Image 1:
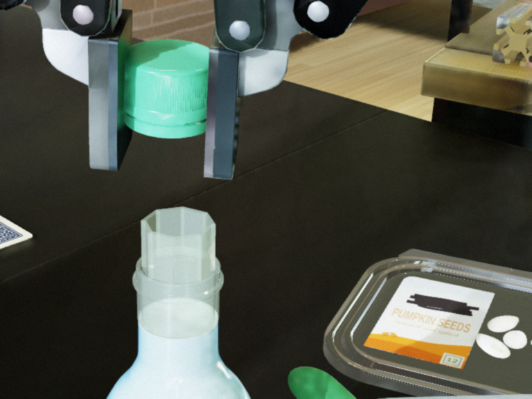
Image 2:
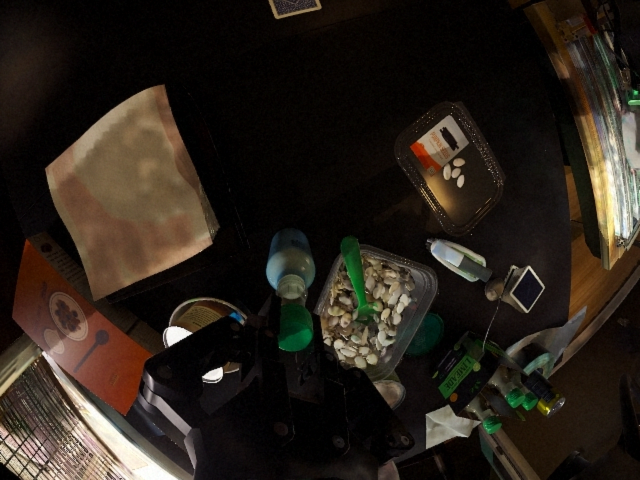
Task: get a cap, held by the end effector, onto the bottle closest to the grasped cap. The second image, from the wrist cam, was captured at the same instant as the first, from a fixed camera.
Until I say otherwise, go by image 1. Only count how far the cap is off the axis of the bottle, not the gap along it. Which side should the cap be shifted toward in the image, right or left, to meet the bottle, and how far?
Right, 2 mm
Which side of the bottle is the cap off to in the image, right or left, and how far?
Left, 2 mm
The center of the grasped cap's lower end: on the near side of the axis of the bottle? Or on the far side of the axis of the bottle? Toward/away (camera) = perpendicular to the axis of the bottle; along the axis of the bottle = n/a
Far side
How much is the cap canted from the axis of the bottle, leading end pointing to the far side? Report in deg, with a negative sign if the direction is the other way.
4
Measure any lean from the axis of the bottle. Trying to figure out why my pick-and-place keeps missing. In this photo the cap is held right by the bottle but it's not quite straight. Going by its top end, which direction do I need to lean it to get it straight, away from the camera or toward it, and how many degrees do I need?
Away from the camera, 4°
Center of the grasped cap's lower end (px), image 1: (169, 118)
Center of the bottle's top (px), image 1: (178, 222)
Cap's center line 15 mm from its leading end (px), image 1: (170, 66)
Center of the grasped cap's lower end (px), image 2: (291, 319)
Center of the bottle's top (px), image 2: (292, 303)
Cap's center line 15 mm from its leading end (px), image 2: (292, 333)
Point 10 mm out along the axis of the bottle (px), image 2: (292, 310)
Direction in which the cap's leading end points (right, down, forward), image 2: [-0.11, -0.33, 0.94]
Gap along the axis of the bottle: 29 mm
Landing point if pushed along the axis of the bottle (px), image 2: (291, 299)
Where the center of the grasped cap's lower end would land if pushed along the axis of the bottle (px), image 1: (170, 216)
